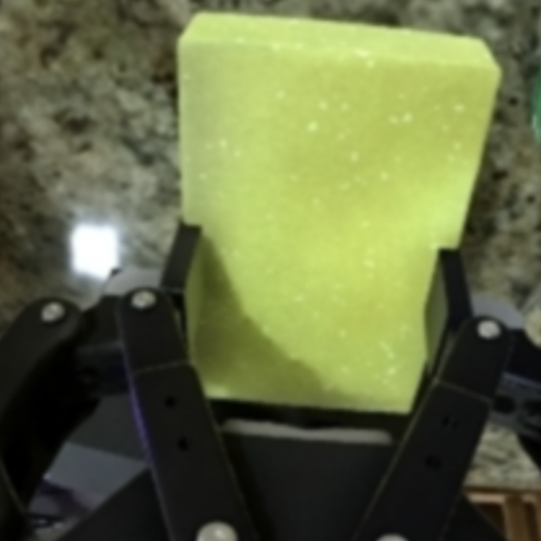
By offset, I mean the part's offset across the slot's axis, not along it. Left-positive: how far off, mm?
-13.6 mm
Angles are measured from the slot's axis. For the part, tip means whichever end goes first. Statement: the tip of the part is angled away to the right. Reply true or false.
true
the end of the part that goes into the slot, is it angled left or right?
right
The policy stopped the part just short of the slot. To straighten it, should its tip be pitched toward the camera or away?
Its tip should be pitched toward the camera.
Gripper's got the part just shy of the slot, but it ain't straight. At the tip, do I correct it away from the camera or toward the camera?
Toward
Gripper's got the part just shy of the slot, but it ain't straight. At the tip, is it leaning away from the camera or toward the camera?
Away
